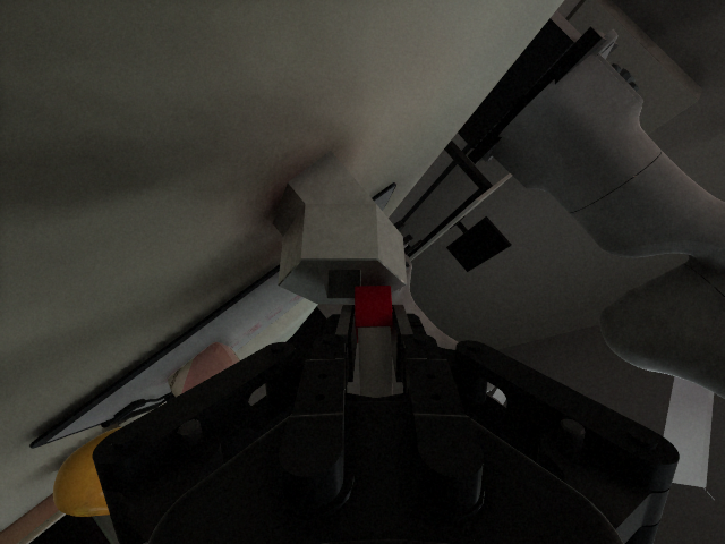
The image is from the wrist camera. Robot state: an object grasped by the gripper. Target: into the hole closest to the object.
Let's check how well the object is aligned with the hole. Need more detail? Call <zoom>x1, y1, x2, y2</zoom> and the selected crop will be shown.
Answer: <zoom>260, 230, 460, 430</zoom>
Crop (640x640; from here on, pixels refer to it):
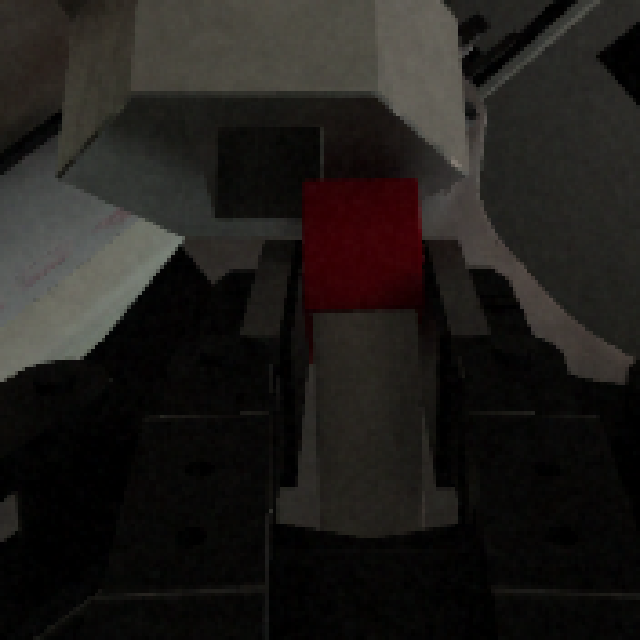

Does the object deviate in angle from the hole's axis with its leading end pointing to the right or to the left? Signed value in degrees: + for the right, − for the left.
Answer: 0

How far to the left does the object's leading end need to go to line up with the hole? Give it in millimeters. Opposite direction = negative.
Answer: 15.5

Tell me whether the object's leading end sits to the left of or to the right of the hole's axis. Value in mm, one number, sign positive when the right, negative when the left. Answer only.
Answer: 15.5

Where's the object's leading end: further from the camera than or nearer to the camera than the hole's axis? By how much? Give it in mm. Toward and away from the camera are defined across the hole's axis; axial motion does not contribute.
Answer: Further, 11.8 mm

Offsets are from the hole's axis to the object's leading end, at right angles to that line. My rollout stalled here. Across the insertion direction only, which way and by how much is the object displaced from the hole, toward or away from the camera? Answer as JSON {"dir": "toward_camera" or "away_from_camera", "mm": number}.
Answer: {"dir": "away_from_camera", "mm": 11.8}

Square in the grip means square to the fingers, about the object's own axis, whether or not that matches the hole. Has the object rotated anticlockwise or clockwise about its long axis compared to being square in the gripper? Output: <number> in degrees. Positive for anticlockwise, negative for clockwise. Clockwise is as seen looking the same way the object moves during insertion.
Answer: -1
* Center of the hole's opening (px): [263, 178]
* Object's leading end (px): [357, 220]
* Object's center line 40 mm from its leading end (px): [366, 465]
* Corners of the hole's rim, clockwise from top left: [191, 128], [324, 127], [321, 218], [214, 219]
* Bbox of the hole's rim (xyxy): [191, 127, 324, 219]
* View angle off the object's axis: 69°
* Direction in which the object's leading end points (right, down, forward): [-0.02, -0.90, 0.43]
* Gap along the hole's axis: 2.9 mm
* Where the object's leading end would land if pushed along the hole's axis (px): [357, 203]
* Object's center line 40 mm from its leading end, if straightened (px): [365, 465]
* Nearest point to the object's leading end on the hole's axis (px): [263, 195]
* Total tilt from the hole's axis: 1°
